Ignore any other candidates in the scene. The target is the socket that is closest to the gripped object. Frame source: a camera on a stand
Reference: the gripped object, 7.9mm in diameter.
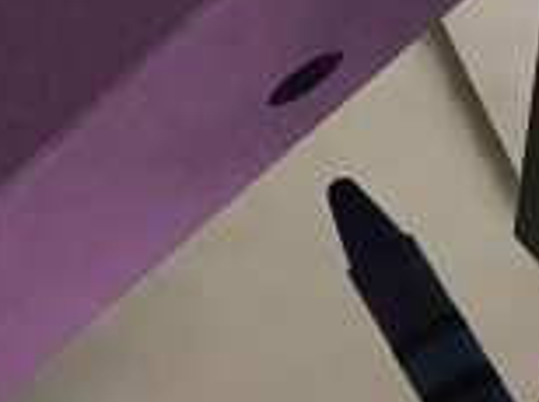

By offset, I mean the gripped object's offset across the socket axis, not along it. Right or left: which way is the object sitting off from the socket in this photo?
left

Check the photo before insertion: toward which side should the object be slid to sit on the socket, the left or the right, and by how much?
The right, 3 mm

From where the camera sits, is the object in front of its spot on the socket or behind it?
behind

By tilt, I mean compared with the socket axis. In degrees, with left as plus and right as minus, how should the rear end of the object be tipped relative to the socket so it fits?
-4°

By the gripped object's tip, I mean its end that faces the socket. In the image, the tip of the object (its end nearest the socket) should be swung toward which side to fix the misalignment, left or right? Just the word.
left
